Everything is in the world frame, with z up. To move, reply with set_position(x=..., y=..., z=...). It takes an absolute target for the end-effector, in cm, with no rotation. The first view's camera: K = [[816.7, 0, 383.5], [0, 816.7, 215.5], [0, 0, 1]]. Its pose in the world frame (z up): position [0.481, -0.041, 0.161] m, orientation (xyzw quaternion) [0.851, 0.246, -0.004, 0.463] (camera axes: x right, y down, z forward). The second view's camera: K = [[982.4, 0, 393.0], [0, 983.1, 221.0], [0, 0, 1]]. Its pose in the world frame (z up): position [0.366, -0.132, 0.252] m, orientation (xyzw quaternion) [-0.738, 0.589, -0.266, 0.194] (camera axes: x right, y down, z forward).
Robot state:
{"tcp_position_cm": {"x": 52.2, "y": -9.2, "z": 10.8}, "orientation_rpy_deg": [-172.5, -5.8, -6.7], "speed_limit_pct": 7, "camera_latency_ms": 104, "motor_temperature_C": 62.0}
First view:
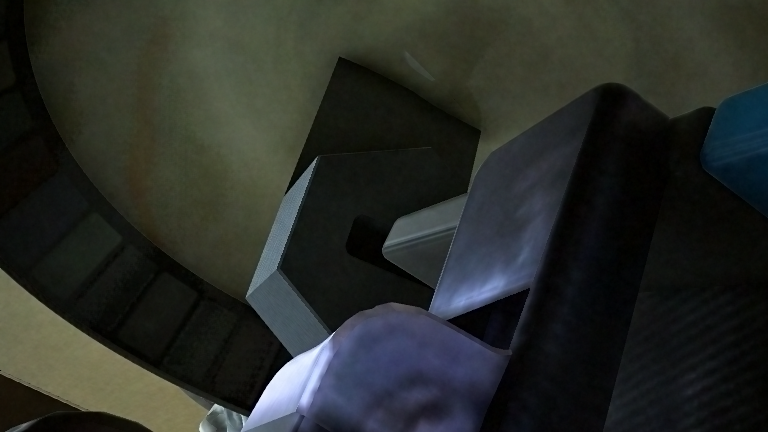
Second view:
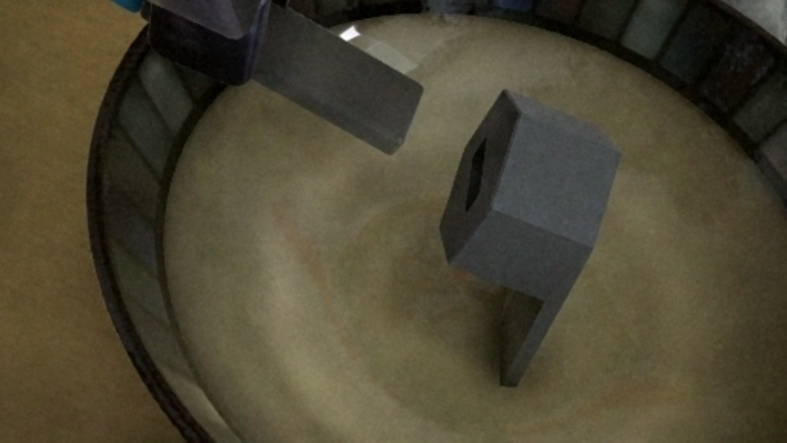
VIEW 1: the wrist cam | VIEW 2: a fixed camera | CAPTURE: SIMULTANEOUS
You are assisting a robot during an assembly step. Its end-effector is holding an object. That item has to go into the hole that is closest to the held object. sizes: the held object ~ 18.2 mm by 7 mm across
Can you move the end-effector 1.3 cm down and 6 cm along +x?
set_position(x=58.2, y=-9.2, z=9.5)
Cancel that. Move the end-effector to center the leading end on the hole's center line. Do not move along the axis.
set_position(x=52.2, y=-9.1, z=10.1)
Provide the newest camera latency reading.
104 ms
